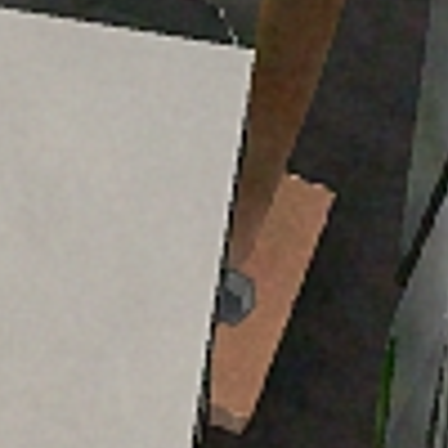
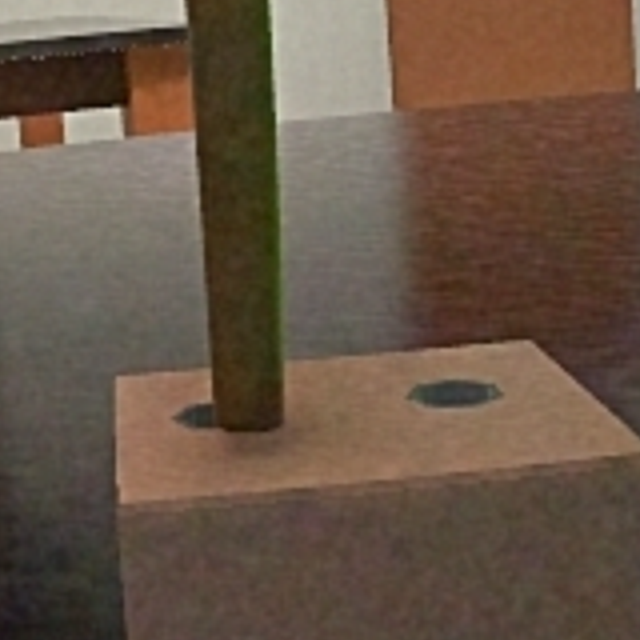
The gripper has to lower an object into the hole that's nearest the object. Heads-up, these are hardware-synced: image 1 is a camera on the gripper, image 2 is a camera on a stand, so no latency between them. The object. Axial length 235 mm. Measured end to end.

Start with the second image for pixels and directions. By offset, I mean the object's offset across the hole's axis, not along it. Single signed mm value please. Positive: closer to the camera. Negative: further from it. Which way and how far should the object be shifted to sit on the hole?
-4.8

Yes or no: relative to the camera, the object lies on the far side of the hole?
No

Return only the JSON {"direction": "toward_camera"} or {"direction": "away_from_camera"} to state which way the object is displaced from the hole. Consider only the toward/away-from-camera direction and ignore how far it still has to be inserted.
{"direction": "toward_camera"}

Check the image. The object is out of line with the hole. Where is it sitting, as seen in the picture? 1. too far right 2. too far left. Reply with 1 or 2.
1

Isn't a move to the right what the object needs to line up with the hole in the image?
No
